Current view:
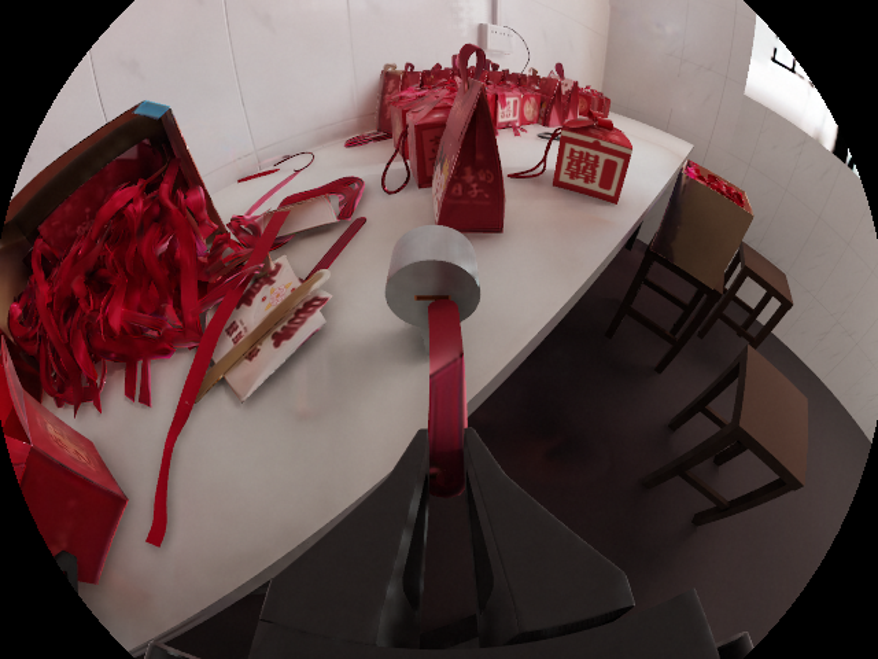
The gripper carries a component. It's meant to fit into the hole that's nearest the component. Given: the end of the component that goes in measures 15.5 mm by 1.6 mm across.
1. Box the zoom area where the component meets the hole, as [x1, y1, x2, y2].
[380, 280, 520, 420]
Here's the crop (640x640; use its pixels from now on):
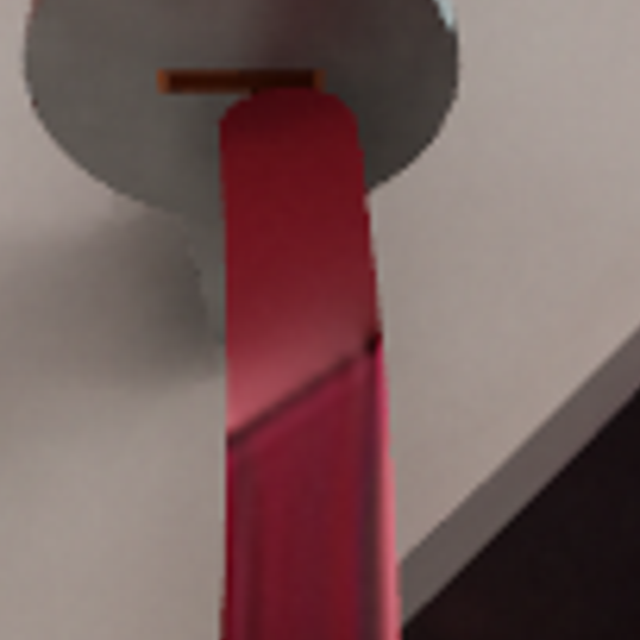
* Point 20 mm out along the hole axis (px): x=236, y=214
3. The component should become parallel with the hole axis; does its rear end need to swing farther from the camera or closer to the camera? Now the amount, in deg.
Closer, 0.5°
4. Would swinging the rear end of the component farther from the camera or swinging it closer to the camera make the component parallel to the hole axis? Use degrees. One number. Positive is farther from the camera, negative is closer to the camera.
-0.5
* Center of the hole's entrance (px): x=240, y=81
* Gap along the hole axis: 2 mm
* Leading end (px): x=289, y=92
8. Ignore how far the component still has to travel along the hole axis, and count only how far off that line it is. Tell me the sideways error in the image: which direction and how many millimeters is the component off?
Right, 6 mm
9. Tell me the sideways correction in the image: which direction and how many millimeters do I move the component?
Left, 6 mm
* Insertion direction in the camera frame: [0.00, -0.76, 0.65]
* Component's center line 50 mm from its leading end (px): x=295, y=484
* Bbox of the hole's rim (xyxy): [164, 70, 315, 92]
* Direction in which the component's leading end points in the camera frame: [0.00, -0.77, 0.64]
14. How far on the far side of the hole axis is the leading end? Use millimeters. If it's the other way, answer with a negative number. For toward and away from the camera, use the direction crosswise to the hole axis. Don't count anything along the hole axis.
-1
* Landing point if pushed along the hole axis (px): x=289, y=78
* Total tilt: 0.6°
